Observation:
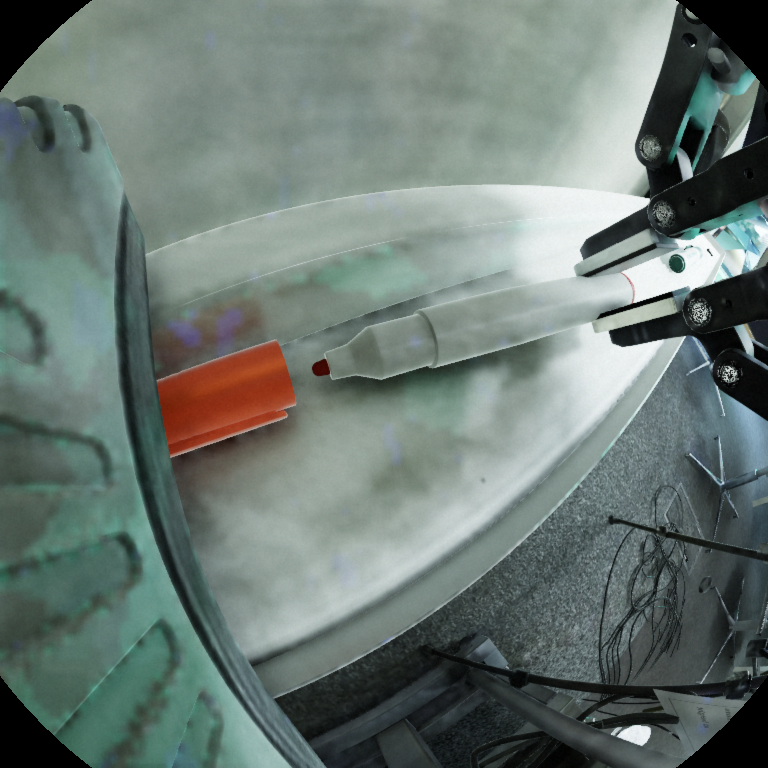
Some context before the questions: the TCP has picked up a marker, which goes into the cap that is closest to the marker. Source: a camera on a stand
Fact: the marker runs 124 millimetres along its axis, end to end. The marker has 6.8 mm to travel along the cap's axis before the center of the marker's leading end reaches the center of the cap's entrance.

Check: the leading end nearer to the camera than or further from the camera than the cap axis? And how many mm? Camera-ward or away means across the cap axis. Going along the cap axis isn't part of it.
Can't tell exactly from this view: somewhere between 5.0 mm nearer and 7.0 mm further. A closer look or another angle would help.
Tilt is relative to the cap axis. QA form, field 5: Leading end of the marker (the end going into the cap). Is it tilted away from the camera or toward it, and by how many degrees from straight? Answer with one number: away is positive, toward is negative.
8°
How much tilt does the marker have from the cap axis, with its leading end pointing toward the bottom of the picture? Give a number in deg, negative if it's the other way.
-1
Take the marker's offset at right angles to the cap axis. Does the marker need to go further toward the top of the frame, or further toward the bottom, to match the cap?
Further toward the top
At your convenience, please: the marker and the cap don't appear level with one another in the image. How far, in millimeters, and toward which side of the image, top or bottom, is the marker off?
Toward the bottom, 1.6 mm
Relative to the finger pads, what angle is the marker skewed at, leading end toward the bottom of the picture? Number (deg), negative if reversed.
0
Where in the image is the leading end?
[312, 370]
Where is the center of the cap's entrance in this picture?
[285, 372]
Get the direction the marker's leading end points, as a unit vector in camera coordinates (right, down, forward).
[-0.93, 0.28, -0.22]
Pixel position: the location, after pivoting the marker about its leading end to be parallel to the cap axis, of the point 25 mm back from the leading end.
[401, 343]
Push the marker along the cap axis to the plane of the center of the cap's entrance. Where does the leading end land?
[286, 379]
